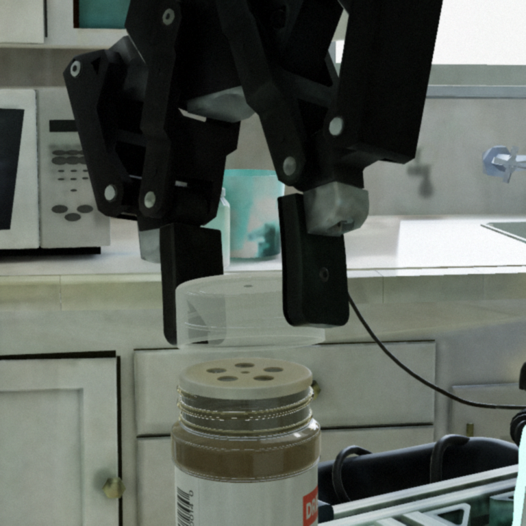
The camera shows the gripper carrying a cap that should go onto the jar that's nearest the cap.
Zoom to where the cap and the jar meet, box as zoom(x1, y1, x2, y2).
zoom(110, 180, 370, 440)
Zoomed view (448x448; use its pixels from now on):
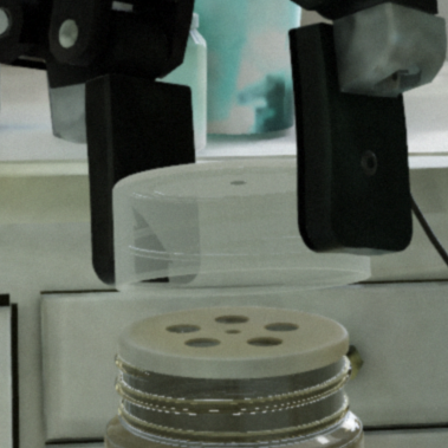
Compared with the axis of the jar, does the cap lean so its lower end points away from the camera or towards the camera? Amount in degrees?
18° towards
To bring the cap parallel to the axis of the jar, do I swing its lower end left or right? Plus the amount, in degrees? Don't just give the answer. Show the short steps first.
Lower end at (243, 283)
10 mm back along its center line: (240, 225)
If it were straight, that would be at (242, 226)
The difference has a component of 2.1 px left
At about 5.82 px/mm, that's 2.1 / 5.82 = 0.4 mm
Its rear end leans asin(0.4 / 10) = 2° that way, so its lower end points right
=> 2° left
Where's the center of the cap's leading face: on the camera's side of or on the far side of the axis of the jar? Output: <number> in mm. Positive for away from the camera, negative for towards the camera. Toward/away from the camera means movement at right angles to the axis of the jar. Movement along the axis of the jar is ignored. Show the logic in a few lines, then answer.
Lower end at (243, 283), jar at (232, 330)
Gap along the axis ≈ 7.4 mm
Pushed straight on, it lands at (243, 325)
Its miss has a component of 5.2 px away from the camera
Scale that way ≈ 1.35 px/mm
Offset = 5.2 / 1.35 = 3.9 mm
=> 3.9
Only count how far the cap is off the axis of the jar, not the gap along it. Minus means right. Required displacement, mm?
1.9 mm
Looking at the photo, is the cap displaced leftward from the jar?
No
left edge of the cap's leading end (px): (115, 289)
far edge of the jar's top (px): (232, 304)
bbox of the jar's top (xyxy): [117, 305, 348, 359]
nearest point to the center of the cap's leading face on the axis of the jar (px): (232, 288)
